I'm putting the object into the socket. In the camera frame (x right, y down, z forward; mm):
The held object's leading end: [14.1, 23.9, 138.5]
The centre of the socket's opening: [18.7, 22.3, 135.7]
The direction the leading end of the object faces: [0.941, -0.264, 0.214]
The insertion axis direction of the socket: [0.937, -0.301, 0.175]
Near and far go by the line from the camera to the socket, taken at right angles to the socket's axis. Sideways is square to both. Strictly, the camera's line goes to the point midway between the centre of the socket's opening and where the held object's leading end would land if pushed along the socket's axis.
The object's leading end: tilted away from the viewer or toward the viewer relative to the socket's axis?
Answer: away
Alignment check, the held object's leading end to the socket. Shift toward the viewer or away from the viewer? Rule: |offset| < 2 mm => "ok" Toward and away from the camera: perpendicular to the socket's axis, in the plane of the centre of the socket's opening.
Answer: toward
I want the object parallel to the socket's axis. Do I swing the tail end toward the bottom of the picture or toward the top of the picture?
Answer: down
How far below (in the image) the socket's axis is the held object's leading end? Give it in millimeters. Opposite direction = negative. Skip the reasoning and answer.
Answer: -0.6
